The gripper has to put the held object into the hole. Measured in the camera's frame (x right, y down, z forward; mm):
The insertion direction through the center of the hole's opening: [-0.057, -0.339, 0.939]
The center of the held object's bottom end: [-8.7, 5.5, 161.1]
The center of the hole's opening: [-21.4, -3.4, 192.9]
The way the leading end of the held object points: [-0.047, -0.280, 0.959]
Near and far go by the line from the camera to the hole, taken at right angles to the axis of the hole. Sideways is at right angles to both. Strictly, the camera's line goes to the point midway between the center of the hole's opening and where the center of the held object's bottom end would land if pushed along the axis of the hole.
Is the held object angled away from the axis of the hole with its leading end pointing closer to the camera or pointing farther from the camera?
farther
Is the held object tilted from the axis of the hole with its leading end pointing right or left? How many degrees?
right, 1°
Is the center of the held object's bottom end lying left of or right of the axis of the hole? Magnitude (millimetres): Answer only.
right, 10.6 mm
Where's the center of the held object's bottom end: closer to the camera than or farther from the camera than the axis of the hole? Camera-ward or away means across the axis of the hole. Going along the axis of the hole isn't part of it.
closer
